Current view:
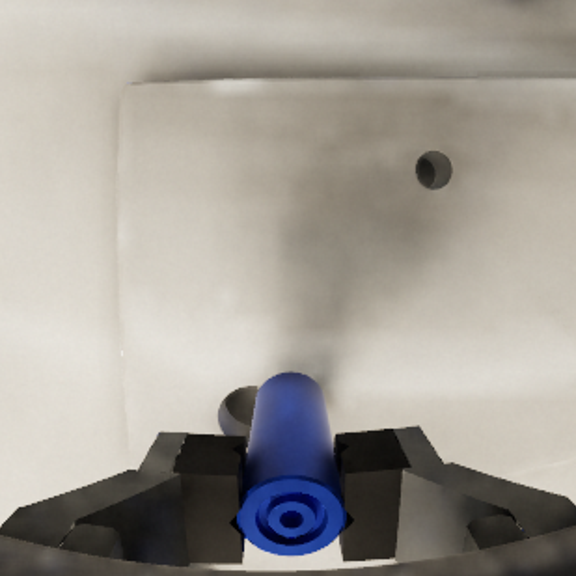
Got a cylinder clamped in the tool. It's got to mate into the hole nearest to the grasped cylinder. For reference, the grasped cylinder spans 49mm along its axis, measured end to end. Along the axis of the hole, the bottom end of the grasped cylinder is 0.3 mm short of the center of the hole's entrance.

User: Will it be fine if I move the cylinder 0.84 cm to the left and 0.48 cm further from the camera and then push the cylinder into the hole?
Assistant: Yes. It's already straight, so go ahead.
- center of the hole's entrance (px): (253, 418)
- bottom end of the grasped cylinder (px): (290, 402)
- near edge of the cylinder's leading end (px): (292, 371)
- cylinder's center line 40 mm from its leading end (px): (291, 489)
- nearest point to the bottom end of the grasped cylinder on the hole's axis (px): (253, 418)
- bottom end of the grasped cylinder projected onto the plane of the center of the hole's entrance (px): (290, 401)
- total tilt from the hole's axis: 1.1°
